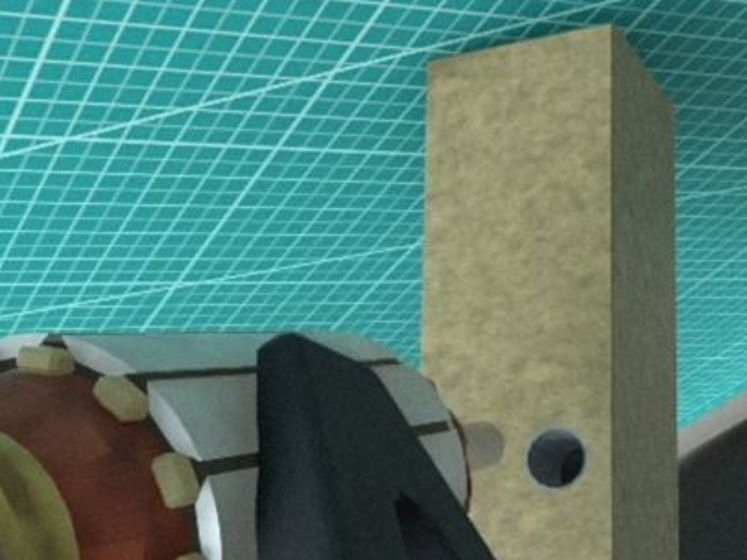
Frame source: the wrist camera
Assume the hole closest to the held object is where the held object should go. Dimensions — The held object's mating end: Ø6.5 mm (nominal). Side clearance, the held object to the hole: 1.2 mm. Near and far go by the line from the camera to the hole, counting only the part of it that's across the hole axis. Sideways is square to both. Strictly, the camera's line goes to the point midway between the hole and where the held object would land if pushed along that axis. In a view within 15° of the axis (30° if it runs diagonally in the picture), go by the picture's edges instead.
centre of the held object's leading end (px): [483, 444]
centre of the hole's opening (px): [555, 458]
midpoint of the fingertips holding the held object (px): [162, 423]
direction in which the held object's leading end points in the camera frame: [0.48, -0.07, 0.88]
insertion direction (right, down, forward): [0.51, 0.17, 0.84]
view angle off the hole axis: 21 degrees
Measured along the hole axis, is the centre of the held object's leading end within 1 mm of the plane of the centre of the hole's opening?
no
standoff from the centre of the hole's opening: 23.2 mm
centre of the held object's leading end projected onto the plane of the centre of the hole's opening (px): [542, 469]
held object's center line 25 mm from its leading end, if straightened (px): [405, 411]
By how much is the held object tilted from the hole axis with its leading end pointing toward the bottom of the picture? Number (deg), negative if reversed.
-12
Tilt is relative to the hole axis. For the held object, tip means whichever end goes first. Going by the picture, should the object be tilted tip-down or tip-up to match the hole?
tip-down
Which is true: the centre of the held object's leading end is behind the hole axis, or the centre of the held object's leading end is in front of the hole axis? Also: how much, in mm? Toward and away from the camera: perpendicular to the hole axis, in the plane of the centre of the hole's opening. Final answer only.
1.2 mm behind
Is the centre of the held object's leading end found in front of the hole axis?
no
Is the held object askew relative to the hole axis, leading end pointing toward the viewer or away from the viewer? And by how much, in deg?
8 degrees away
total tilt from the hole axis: 14 degrees
